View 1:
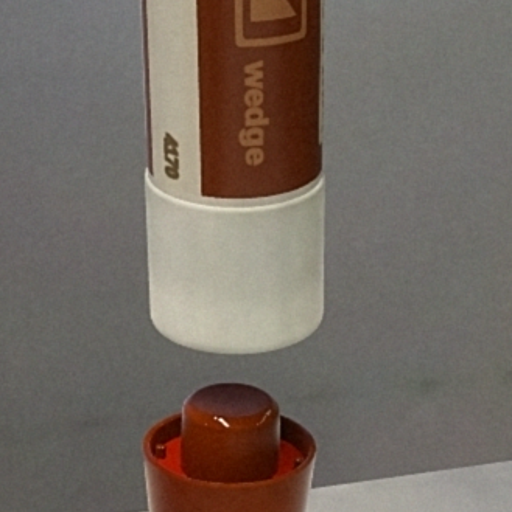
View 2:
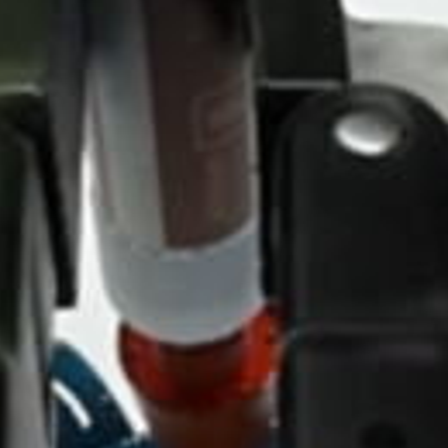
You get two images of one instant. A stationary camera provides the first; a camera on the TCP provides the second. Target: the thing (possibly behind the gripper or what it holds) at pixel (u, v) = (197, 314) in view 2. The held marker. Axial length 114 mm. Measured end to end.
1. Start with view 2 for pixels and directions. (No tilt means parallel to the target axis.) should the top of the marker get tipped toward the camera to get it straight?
yes

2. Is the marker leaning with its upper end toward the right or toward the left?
Its upper end is leaning toward the right.

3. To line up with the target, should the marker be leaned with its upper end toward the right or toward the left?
Its upper end should be leaned toward the left.

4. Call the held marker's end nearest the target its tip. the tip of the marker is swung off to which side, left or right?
left
